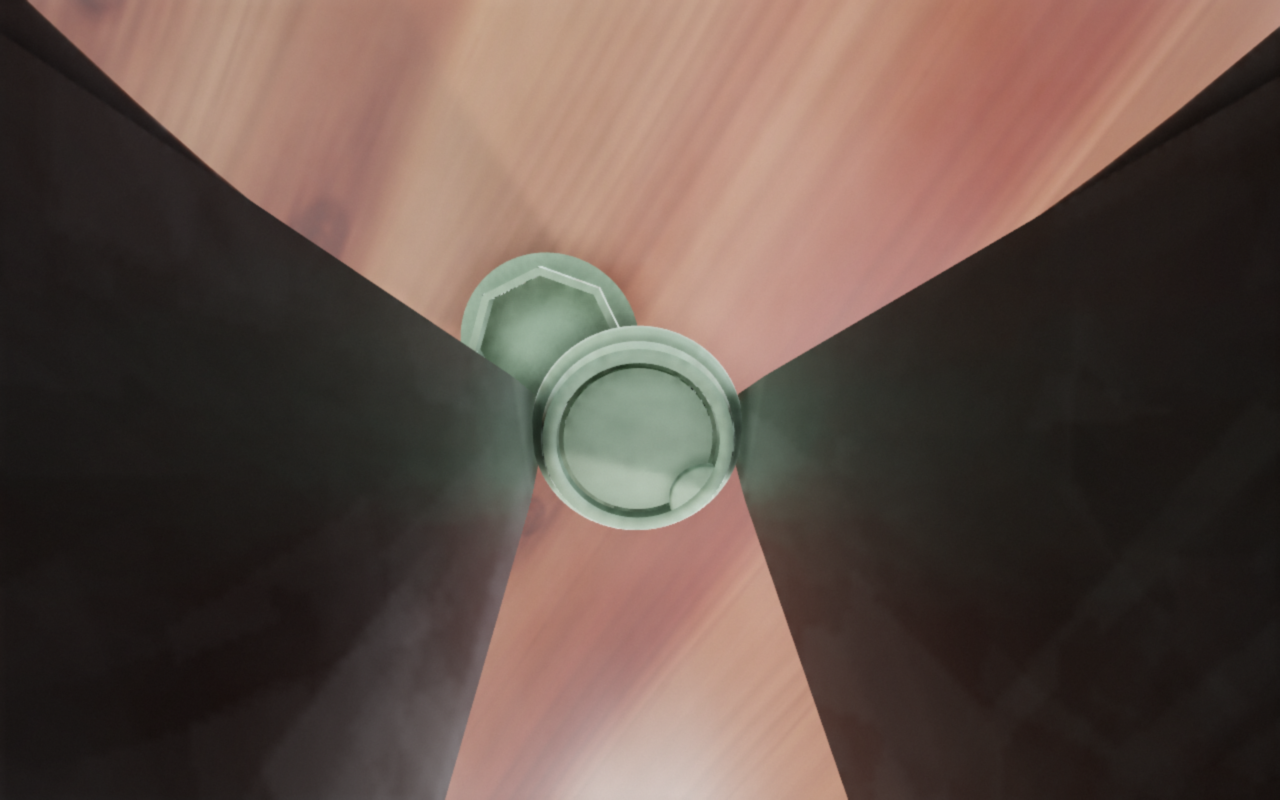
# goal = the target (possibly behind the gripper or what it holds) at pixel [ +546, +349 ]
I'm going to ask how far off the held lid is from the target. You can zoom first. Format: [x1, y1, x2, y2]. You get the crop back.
[310, 80, 880, 650]
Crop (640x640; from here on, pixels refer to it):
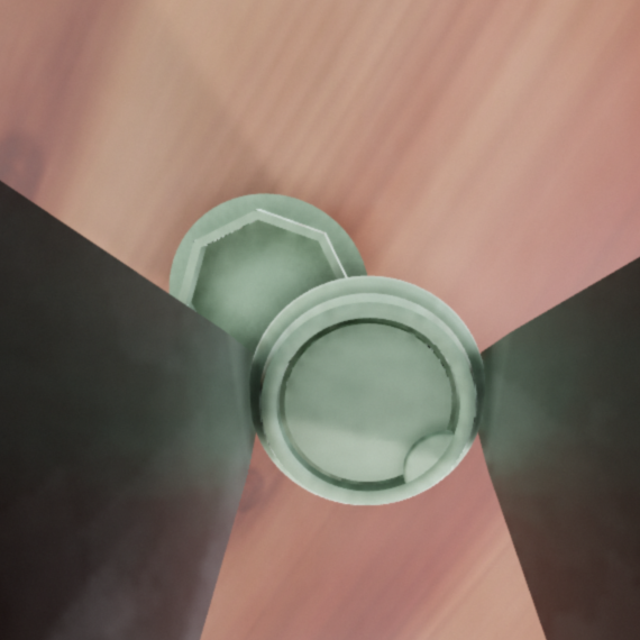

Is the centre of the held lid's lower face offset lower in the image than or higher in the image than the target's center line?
Lower

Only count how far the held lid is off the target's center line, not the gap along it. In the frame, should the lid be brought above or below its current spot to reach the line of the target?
Above

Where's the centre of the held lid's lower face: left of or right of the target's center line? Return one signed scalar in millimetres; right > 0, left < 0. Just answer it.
17.3

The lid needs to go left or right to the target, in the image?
Left

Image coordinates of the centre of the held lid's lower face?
[367, 392]

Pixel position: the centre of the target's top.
[265, 302]

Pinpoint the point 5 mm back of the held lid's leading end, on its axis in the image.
[368, 403]

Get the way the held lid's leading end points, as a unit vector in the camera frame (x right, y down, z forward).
[-0.03, -0.26, 0.97]

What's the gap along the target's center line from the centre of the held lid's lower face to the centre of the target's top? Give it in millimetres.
Can't tell exactly from nearly end-on: roughly 12 to 23 mm. A look from the side would help.

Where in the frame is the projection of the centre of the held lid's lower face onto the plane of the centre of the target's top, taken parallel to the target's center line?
[367, 366]

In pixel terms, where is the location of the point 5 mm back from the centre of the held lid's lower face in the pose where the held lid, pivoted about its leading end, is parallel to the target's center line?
[367, 404]

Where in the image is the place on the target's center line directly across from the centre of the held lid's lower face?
[250, 319]
